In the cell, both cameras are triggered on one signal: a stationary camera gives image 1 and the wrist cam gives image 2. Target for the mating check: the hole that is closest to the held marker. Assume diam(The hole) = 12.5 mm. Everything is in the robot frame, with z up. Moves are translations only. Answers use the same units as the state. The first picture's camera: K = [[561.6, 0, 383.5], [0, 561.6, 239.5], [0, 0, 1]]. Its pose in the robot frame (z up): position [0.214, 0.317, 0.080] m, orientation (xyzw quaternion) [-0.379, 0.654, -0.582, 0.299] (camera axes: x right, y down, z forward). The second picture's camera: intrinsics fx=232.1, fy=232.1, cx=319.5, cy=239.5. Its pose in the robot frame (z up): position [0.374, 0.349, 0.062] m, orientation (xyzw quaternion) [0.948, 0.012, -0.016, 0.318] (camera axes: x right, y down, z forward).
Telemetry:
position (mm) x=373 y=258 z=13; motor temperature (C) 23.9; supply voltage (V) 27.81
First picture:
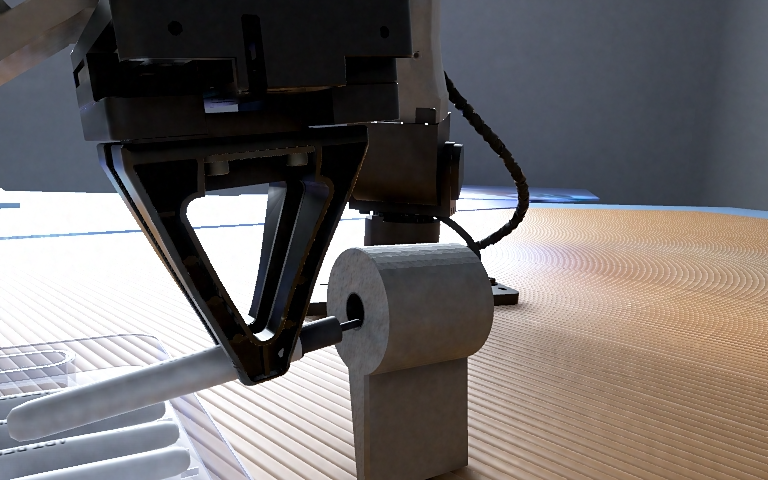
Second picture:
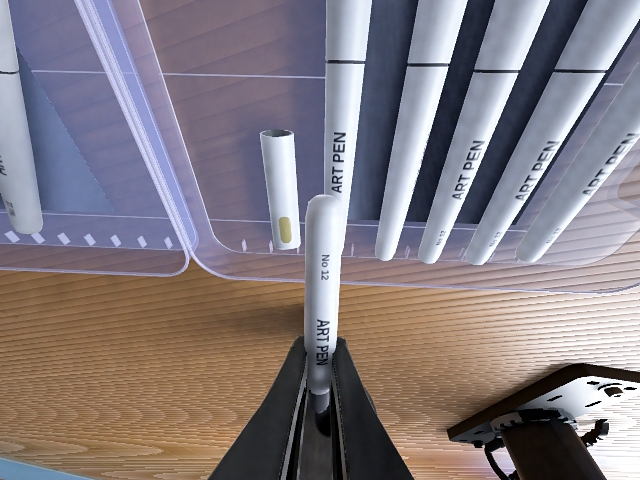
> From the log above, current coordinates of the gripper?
x=373 y=258 z=13

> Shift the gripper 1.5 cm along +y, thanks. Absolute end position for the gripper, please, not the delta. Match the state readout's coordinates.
x=373 y=273 z=13

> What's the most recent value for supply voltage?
27.81 V

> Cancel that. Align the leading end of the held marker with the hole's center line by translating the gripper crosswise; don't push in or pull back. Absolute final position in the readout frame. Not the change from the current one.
x=378 y=258 z=15
